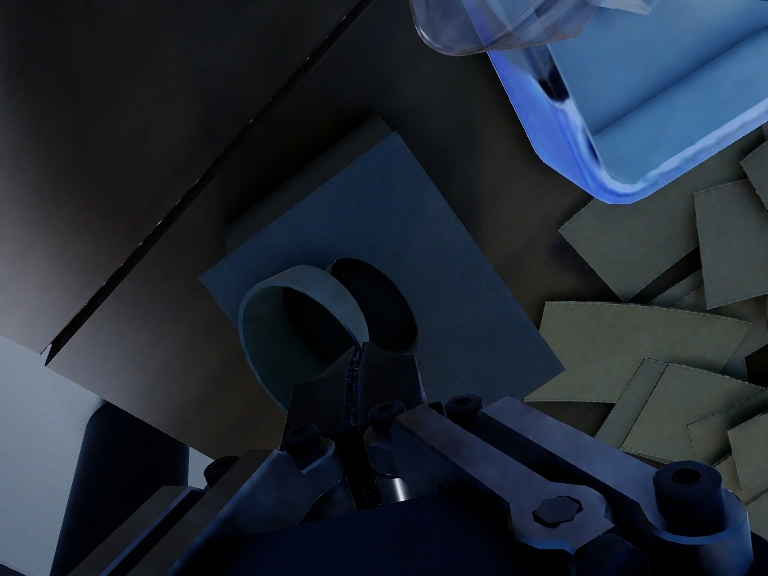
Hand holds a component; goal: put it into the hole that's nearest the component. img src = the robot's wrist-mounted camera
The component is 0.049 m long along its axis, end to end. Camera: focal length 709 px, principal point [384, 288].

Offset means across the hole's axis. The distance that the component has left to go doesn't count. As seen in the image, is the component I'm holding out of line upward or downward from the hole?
upward

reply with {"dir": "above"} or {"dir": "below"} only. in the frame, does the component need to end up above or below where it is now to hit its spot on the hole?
{"dir": "below"}

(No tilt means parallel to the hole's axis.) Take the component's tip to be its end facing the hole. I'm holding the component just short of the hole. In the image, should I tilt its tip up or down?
Down

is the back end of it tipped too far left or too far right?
right

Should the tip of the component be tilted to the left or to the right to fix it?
The tip should be tilted to the right.

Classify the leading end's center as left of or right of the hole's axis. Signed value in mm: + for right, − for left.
-13.1

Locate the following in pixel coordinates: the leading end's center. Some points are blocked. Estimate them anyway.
[325, 315]

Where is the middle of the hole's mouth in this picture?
[369, 315]

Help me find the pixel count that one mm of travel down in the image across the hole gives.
3.1

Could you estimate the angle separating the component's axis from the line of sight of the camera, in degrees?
14.6

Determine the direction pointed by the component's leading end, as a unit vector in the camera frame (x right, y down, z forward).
[0.02, -0.20, 0.98]

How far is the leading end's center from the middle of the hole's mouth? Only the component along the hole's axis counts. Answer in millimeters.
Can't tell exactly when looking along the axis: probably 0 to 17 mm. A look from the side would settle it.

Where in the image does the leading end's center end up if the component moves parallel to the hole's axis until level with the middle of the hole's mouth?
[328, 310]

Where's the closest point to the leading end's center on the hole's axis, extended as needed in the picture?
[367, 321]

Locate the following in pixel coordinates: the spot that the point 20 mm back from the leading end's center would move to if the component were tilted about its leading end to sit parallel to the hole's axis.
[316, 328]
